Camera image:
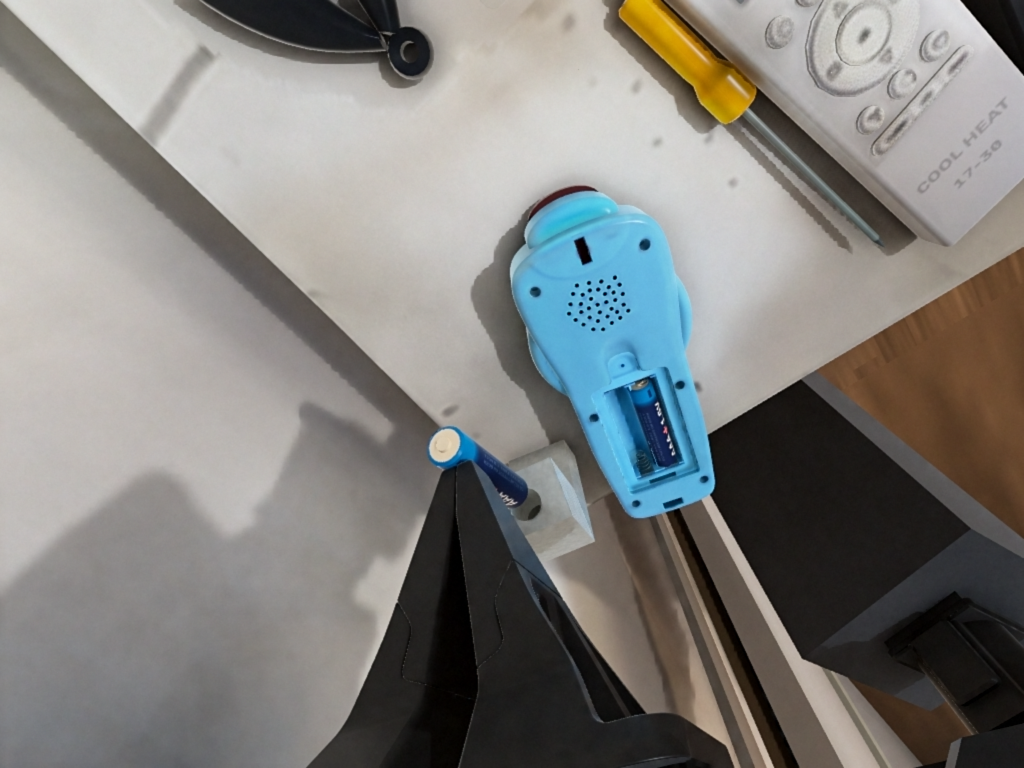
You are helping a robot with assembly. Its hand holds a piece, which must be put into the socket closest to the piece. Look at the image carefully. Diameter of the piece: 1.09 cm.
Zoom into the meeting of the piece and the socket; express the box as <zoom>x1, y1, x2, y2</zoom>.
<zoom>450, 440, 570, 560</zoom>
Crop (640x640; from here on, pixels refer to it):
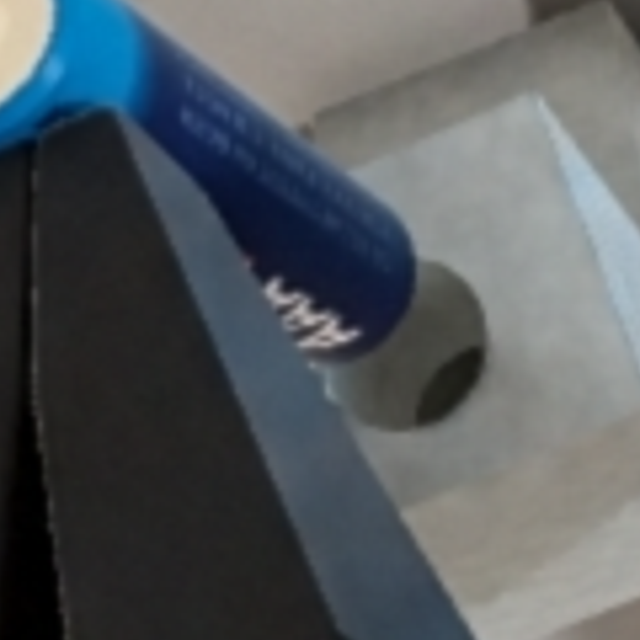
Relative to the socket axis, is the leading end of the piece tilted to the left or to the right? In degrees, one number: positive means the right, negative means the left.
+4
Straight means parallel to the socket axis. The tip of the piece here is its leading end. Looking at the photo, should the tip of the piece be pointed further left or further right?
It should be pointed further left.
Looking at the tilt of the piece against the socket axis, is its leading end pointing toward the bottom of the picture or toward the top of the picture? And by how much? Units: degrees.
up, 1 degree
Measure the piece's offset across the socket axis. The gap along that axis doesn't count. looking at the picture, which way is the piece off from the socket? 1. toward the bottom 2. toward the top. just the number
1
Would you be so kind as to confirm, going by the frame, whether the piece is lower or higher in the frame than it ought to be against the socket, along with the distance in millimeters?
Lower, 2.4 mm
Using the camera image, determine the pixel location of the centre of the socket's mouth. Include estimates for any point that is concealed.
[403, 343]
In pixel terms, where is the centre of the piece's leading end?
[337, 279]
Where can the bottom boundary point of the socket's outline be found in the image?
[404, 431]
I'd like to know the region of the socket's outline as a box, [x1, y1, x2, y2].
[320, 257, 488, 431]
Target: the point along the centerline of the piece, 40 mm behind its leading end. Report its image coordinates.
[26, 66]
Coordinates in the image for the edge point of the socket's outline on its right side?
[488, 335]
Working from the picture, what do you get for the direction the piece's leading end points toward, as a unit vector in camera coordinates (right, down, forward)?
[0.38, 0.43, 0.81]
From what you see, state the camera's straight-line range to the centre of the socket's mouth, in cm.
19.4 cm
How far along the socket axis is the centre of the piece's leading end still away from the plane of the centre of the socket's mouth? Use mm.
23.1 mm
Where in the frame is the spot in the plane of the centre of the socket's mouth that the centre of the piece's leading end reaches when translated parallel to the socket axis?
[442, 375]
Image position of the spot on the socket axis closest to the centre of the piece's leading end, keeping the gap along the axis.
[294, 245]
